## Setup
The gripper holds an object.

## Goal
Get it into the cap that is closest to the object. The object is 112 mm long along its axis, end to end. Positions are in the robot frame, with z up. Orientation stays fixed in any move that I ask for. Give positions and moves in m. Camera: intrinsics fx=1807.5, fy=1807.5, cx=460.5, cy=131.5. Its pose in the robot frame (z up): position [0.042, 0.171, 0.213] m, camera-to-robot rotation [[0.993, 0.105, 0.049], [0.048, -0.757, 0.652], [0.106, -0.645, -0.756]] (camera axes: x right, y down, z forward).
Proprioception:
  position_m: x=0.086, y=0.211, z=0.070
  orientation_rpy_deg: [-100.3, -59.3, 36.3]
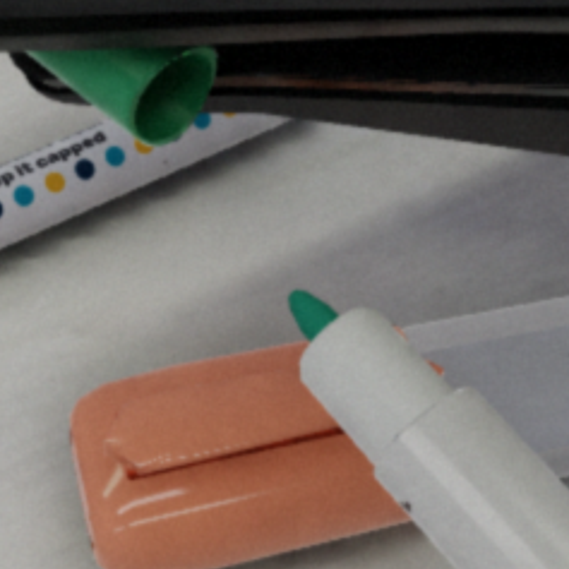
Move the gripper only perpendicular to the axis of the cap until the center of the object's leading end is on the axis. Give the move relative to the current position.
x=0.004, y=0.005, z=0.004
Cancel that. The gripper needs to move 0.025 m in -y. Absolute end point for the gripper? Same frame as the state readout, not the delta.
x=0.086, y=0.186, z=0.070
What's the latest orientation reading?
[-100.3, -59.3, 36.3]
